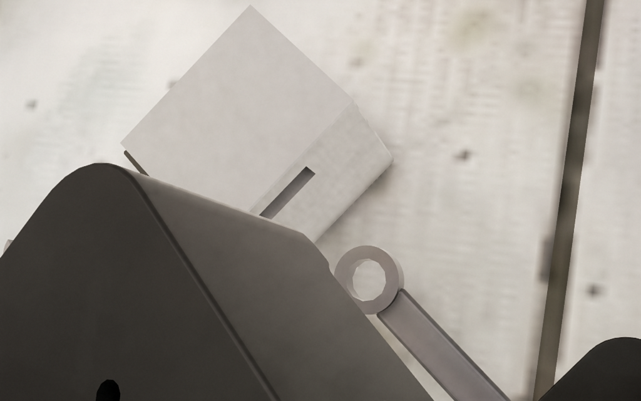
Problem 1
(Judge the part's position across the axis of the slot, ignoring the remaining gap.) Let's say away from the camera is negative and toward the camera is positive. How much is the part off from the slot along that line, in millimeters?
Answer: +7 mm
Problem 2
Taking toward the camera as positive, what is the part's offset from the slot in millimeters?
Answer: 7 mm
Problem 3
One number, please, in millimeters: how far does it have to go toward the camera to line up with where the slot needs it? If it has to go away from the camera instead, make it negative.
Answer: -7 mm
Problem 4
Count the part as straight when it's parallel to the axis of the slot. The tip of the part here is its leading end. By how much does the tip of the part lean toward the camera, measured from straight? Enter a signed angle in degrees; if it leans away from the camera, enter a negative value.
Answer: -3°
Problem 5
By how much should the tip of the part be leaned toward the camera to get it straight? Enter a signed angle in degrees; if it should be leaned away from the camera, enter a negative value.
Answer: 3°
